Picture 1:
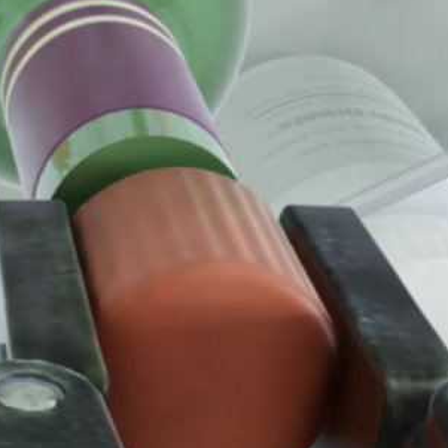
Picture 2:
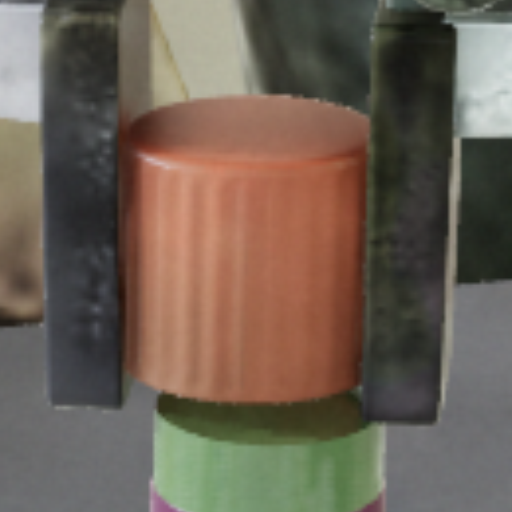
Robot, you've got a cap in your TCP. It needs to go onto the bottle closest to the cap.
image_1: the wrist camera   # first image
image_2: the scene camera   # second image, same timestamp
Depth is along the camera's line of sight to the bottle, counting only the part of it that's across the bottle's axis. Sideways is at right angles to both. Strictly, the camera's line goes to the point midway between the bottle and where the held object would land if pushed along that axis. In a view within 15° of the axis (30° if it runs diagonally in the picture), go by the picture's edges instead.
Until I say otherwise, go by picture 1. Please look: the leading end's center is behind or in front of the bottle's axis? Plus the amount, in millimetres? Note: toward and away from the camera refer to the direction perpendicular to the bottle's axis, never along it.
4.2 mm behind
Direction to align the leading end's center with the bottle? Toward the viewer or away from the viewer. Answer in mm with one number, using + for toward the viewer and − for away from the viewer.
4.2
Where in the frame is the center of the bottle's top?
(145, 234)
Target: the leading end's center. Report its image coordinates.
(167, 280)
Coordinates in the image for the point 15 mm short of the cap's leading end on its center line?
(194, 352)
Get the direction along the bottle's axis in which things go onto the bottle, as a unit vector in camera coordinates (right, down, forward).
[-0.01, -0.43, 0.90]
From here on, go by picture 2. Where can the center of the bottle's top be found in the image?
(270, 403)
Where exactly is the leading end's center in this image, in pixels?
(251, 360)
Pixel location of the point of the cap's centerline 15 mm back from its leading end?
(254, 201)
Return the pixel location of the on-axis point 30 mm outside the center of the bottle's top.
(276, 82)
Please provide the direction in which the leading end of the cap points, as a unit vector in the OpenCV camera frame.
[-0.02, 0.94, 0.34]
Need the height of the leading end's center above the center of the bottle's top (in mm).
2.8
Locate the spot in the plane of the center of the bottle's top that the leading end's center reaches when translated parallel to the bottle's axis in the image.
(250, 388)
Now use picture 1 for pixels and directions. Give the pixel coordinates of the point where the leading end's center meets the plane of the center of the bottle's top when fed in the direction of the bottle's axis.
(163, 268)
